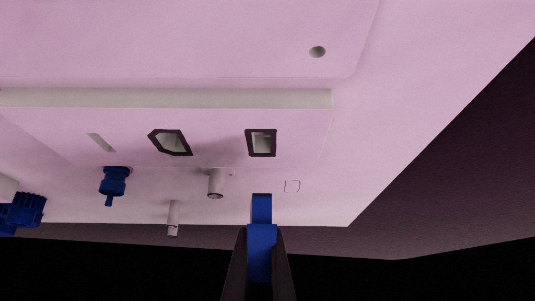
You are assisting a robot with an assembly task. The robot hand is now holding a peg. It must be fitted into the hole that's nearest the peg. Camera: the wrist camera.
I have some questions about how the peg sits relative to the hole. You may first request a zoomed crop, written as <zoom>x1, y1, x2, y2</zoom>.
<zoom>150, 1, 450, 301</zoom>
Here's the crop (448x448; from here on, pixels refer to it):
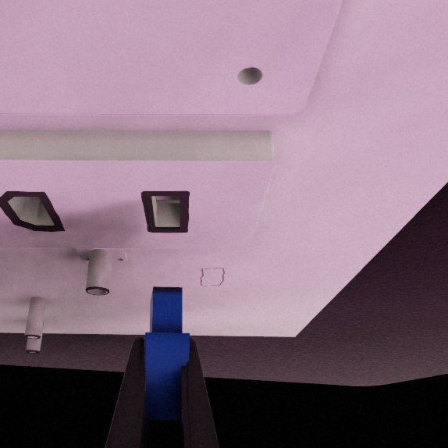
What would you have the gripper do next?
Swing the peg's back end 5° closer to the camera, pivoting on its leading end. Twist it 6° counterclockwise, as seen from its back end. Move the peg 5.9 mm farther from the camera. Then push it straight in.
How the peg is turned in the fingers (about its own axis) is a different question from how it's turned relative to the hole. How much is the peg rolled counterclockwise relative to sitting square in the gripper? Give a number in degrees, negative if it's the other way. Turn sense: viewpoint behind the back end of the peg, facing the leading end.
-5
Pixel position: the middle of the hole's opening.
(166, 213)
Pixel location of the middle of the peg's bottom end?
(165, 295)
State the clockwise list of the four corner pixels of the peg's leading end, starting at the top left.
(153, 286), (182, 287), (174, 303), (150, 303)
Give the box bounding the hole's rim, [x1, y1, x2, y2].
[150, 195, 180, 229]
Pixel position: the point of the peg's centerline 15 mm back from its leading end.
(164, 362)
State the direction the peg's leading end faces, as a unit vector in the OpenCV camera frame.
[0.01, -0.93, 0.36]
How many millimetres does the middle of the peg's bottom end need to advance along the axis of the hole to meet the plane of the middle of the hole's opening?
24.8 mm
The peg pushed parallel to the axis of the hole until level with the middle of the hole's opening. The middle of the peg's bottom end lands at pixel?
(167, 203)
